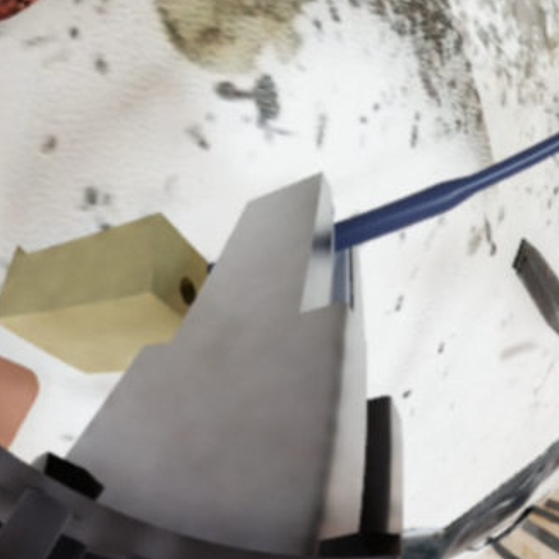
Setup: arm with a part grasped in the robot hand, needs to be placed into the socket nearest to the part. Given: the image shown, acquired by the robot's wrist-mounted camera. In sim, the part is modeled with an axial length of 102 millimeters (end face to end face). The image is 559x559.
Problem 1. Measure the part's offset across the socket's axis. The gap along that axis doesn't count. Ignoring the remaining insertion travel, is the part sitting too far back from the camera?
Yes.
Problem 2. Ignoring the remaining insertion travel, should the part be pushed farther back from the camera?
No.
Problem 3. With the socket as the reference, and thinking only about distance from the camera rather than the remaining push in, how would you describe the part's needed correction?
Closer to the camera
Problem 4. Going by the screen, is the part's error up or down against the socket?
The error is up on the screen.
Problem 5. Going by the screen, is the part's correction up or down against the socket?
The correction is down on the screen.
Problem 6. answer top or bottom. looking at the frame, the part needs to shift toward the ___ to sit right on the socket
bottom
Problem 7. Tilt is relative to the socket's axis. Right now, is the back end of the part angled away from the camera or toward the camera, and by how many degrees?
Toward the camera, 7 degrees
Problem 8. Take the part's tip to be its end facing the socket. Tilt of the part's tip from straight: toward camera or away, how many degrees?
Away, 7°
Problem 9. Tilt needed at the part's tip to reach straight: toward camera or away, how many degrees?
Toward, 7°
